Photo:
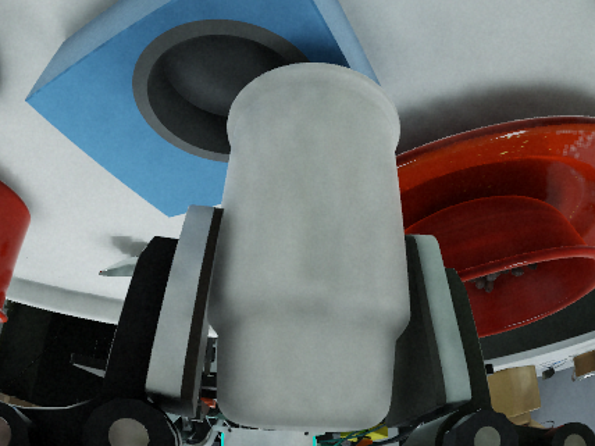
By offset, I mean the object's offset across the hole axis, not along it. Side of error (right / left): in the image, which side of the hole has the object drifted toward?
Right

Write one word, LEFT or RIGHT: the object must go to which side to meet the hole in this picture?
LEFT

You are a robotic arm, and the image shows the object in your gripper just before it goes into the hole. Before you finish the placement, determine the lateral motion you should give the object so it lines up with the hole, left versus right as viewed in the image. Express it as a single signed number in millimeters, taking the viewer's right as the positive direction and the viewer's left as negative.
-24.4 mm

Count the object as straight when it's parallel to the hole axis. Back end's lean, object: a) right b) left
b

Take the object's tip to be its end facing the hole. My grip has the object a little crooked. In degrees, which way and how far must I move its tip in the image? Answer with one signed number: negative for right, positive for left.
3°

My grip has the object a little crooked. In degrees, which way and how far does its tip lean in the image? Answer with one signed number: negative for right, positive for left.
-3°

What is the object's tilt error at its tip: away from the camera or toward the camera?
The tip is off by 3° away from the camera.

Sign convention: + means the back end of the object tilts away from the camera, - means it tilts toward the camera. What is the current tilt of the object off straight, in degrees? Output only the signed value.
-3

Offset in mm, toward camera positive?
2.6 mm

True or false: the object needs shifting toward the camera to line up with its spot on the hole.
False
